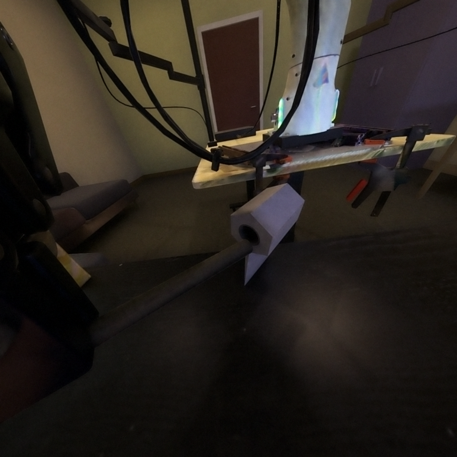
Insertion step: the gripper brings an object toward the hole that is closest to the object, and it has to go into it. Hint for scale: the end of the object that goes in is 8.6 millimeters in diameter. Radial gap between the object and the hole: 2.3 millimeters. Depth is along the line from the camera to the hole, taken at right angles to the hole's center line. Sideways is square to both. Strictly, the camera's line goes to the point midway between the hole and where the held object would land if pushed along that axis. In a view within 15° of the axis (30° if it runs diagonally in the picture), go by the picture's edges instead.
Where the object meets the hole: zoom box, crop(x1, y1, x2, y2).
crop(190, 220, 300, 330)
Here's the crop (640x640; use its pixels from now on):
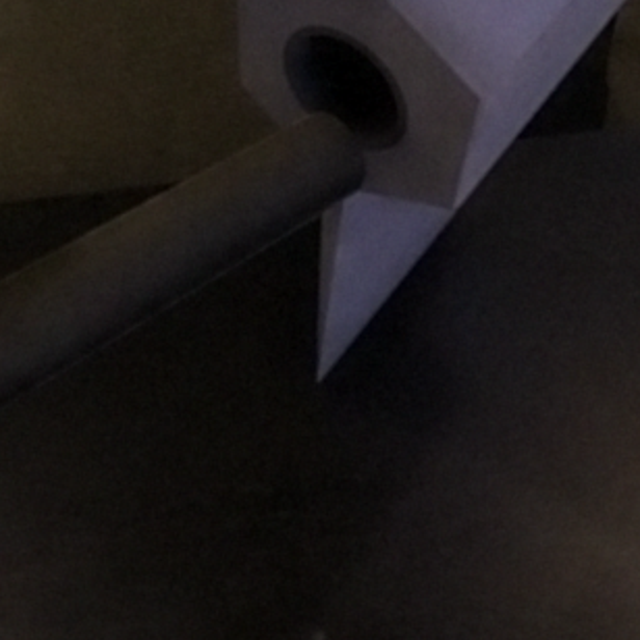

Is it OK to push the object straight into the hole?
No. Tilt the object's tail end 13° toward the bottom of the picture and 3° nearer to the camera, pivoting on its leading end. Move the object 3.9 mm toward the top of the picture. Then push it straight in.
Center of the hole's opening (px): (342, 90)
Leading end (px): (339, 149)
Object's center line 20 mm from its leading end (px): (164, 249)
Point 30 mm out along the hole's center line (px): (127, 295)
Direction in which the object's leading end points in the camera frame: [0.82, -0.38, 0.44]
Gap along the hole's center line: 5.4 mm
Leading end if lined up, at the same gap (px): (309, 120)
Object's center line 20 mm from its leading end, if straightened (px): (199, 291)
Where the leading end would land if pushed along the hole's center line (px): (371, 117)
